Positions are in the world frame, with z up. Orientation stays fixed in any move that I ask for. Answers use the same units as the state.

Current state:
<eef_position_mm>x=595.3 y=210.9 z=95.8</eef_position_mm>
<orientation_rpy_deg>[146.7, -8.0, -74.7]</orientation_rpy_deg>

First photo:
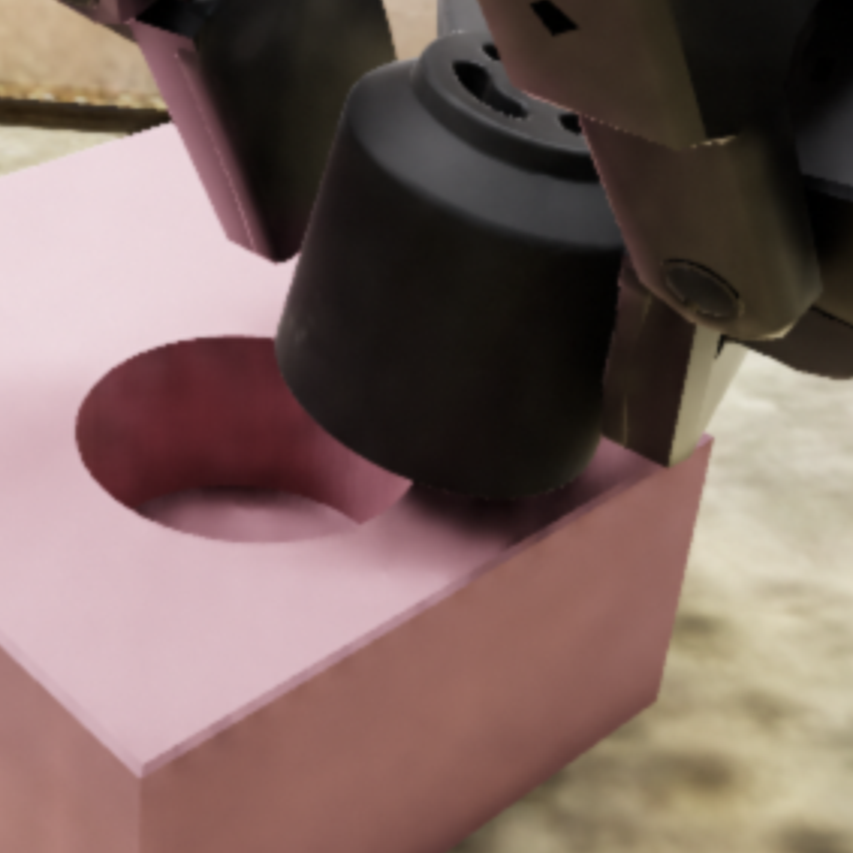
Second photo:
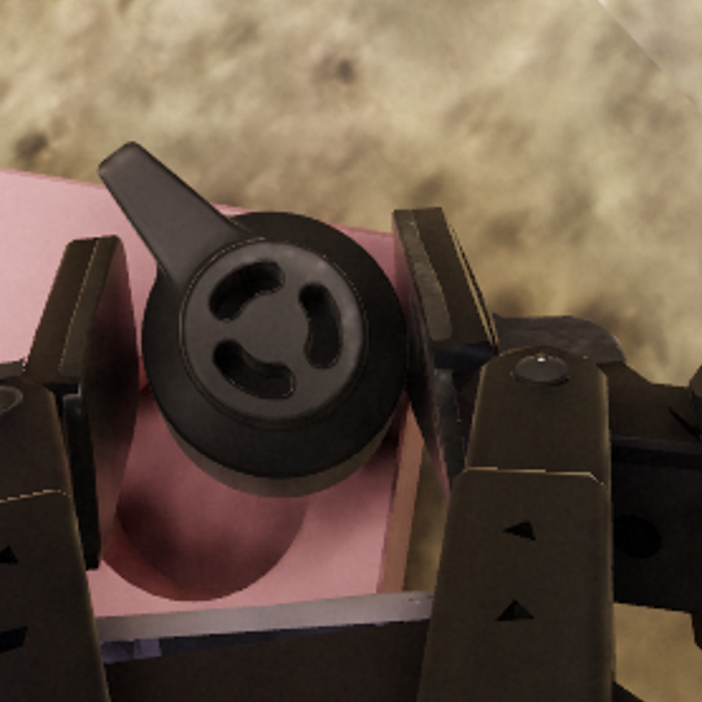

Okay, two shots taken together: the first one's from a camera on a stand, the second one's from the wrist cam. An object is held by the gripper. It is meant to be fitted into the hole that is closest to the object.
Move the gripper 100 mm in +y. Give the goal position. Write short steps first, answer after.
Now at x=595.3 y=210.9 z=95.8
Move by x=0.0 y=100.0 z=0.0
x: 595.3 + 0.0 = 595.3
y: 210.9 + 100.0 = 310.9
z: 95.8 + 0.0 = 95.8
Final answer: x=595.3 y=310.9 z=95.8
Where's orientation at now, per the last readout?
[146.7, -8.0, -74.7]
